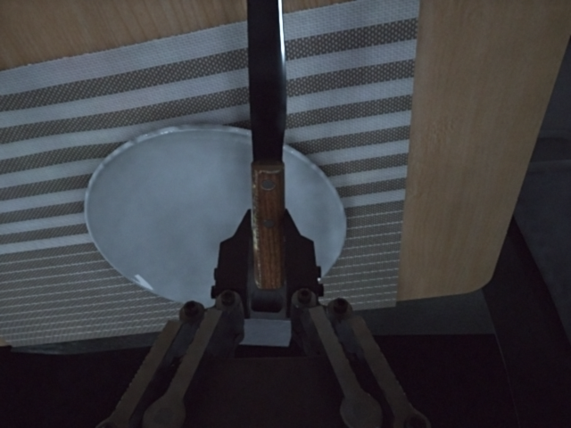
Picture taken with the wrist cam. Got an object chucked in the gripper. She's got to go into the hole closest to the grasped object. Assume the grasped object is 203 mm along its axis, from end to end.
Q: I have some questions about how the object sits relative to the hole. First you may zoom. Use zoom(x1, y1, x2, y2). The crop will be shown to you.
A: zoom(200, 200, 360, 360)
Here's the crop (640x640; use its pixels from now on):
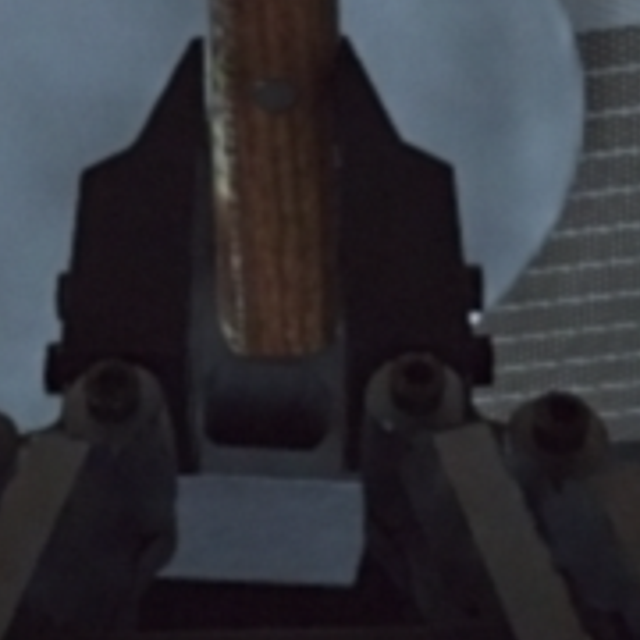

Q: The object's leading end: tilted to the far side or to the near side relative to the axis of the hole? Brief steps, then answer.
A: If it were straight, the object would be seen about 37° from end-on
It's seen about 33° from end-on
Its back end leans 37 - 33 = 4° to the near side, so its leading end points to the far side
=> far side

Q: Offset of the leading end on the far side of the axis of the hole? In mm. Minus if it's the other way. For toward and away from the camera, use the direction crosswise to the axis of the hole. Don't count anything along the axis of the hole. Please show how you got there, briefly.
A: Leading end at (280, 328), hole at (264, 406)
Gap along the axis ≈ 27.2 mm
Pushed straight in, it lands at (263, 422)
Its miss has a component of 16.4 px to the near side
Scale that way ≈ 4.89 px/mm
Offset = 16.4 / 4.89 = 3.4 mm
=> -3.4

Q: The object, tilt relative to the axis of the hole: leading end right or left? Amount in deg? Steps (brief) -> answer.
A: Leading end at (280, 328)
50 mm back along its center line: (276, 129)
If it were straight, that would be at (319, 111)
The difference has a component of 38.6 px left
At about 7.24 px/mm, that's 38.6 / 7.24 = 5.3 mm
Its back end leans asin(5.3 / 50) = 6° that way, so its leading end points right
=> right, 6°

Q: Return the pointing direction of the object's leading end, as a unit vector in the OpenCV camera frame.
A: [-0.02, 0.68, 0.73]

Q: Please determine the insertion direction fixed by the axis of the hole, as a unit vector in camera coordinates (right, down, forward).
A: [-0.14, 0.73, 0.67]

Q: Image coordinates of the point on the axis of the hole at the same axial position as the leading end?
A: (281, 311)

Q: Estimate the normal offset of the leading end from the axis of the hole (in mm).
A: 3.4 mm
